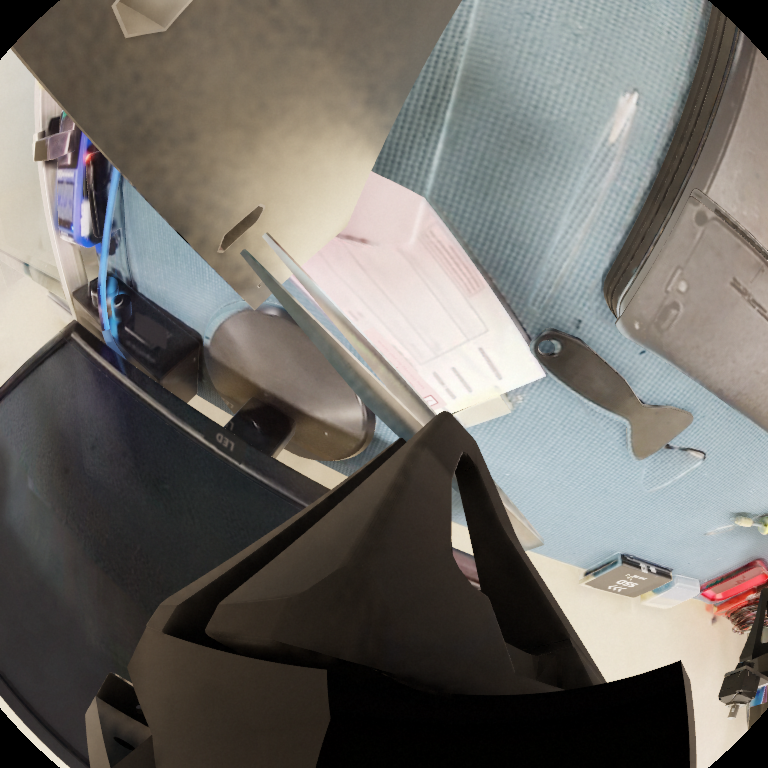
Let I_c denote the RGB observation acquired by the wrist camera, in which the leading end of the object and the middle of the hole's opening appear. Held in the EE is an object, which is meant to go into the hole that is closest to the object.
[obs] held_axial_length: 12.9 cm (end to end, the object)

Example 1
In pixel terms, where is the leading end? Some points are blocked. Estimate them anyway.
[253, 242]
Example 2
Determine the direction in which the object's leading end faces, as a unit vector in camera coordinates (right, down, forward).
[-0.67, -0.72, -0.18]
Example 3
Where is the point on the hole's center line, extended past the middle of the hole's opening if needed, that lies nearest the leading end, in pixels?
[253, 241]
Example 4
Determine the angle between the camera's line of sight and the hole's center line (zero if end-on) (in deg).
69
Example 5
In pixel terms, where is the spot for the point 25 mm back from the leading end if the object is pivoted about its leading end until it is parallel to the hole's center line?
[317, 308]
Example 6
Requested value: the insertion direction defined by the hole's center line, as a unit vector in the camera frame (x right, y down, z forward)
[-0.68, -0.70, -0.23]
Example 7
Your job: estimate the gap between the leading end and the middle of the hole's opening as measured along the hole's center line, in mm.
5.3
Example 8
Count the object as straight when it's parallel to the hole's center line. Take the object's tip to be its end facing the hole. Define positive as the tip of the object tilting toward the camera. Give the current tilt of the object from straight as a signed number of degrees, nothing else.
-3
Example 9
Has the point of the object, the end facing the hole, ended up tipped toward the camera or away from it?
Away from it
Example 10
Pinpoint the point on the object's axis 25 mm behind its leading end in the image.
[315, 309]
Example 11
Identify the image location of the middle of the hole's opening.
[240, 228]
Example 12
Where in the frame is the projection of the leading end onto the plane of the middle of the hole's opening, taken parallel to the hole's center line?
[240, 229]
